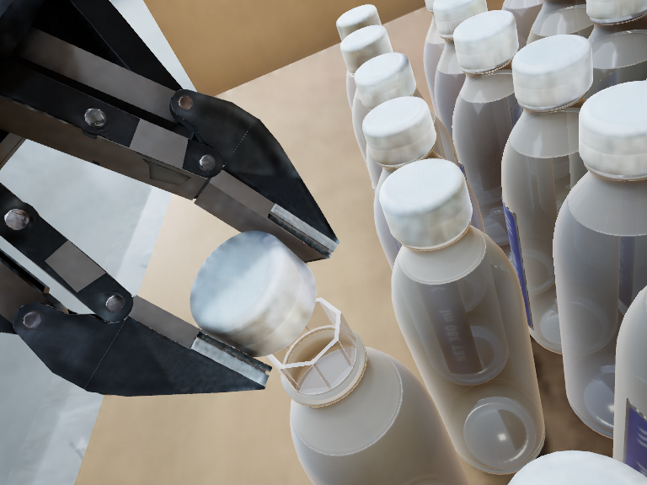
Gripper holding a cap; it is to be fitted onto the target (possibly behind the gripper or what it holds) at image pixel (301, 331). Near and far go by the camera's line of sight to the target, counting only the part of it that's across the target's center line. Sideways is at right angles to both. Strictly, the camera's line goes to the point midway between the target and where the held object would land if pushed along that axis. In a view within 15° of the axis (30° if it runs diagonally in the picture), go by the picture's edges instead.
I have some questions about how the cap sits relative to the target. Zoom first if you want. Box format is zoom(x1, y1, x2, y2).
zoom(200, 200, 410, 410)
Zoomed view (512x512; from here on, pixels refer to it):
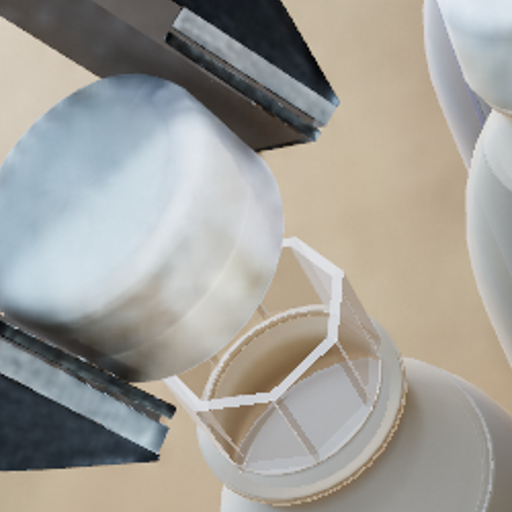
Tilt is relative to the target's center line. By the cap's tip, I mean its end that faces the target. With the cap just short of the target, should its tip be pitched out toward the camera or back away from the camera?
Out toward the camera
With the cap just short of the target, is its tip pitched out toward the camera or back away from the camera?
Back away from the camera
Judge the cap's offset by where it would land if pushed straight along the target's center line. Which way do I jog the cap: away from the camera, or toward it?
toward
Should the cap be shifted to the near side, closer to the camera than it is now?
Yes
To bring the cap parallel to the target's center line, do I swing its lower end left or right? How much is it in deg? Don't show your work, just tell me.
12° left
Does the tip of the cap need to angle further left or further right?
Further left
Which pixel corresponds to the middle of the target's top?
(247, 319)
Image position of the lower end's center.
(171, 256)
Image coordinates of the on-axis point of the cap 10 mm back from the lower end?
(122, 219)
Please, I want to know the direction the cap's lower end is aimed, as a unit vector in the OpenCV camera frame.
[0.48, 0.52, 0.71]
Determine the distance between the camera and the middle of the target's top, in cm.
14.8 cm
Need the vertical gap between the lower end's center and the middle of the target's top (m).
0.013
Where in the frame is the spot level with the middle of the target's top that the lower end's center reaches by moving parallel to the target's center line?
(215, 319)
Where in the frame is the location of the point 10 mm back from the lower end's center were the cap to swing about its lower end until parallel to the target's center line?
(133, 202)
